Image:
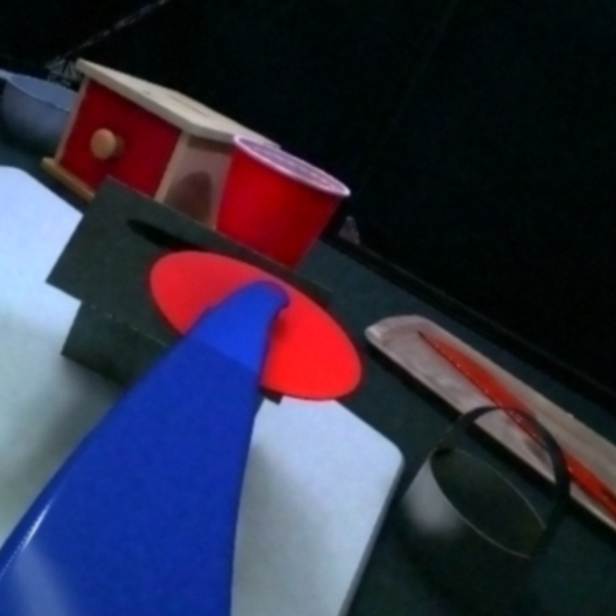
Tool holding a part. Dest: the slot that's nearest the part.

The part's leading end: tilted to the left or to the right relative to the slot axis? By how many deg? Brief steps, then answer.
Leading end at (267, 273)
50 mm back along its center line: (250, 353)
If it were straight, that would be at (268, 276)
The difference has a component of 18.1 px to the left
At about 4.44 px/mm, that's 18.1 / 4.44 = 4.1 mm
Its tail end leans asin(4.1 / 50) = 5° that way, so its leading end points to the right
Answer: 5° right
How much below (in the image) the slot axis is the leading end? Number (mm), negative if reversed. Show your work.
Leading end at (267, 273), slot at (206, 262)
Gap along the axis ≈ 10.8 mm
Pushed straight in, it lands at (267, 273)
Its miss has a component of 11.3 px toward the bottom of the picture
Scale that way ≈ 2.88 px/mm
Offset = 11.3 / 2.88 = 3.9 mm
Answer: 3.9
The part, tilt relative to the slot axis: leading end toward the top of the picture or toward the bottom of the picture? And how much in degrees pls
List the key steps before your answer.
Leading end at (267, 273)
50 mm back along its center line: (250, 353)
If it were straight, that would be at (268, 276)
The difference has a component of 78.3 px toward the bottom of the picture
At about 4.54 px/mm, that's 78.3 / 4.54 = 17.2 mm
Its tail end leans asin(17.2 / 50) = 20° that way, so its leading end points toward the top of the picture
Answer: 20° up
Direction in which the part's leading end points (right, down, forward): [0.05, -0.21, 0.98]
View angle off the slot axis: 7°
